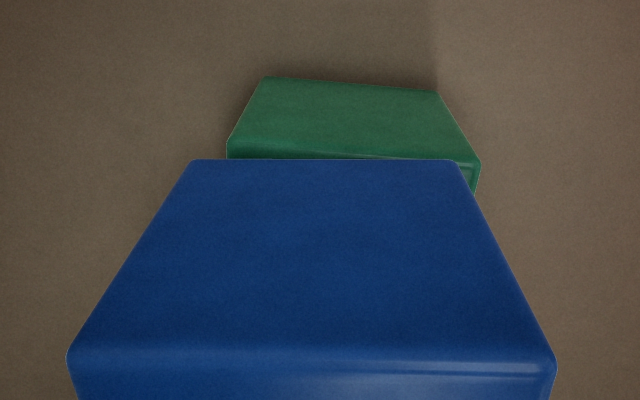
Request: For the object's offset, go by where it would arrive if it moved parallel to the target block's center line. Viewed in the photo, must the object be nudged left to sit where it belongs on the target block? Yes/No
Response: No

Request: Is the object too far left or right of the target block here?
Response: left

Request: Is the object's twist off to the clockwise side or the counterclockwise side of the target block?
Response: counterclockwise

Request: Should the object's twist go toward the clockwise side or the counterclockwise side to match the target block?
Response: clockwise

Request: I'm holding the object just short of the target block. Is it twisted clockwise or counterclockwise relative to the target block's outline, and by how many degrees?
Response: Counterclockwise, 5.1 degrees.
